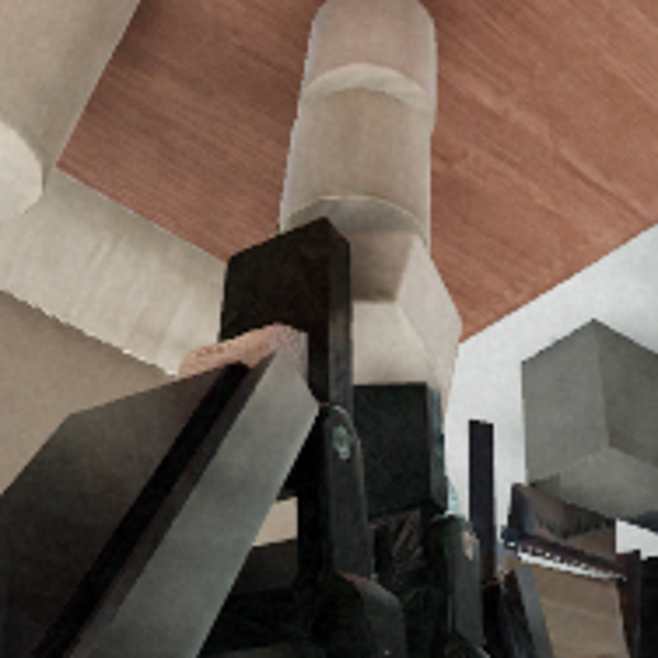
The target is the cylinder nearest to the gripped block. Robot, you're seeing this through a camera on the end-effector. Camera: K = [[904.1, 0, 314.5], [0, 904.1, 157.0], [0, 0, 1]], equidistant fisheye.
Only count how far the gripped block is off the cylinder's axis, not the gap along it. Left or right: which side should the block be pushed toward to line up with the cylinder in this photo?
left

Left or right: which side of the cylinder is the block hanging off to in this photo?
right

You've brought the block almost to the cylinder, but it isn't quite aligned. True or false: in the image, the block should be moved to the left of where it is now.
True

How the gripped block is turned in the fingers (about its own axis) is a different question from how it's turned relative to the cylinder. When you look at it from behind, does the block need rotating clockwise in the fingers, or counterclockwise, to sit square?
counterclockwise

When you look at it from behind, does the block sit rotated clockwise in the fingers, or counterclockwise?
clockwise

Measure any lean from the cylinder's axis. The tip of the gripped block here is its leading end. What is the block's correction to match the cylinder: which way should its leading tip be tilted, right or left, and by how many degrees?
Left, 11.9 degrees

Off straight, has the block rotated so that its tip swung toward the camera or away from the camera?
Toward the camera

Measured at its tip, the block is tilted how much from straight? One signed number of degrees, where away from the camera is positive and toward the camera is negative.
-7.3°

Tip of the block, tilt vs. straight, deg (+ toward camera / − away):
7.3°
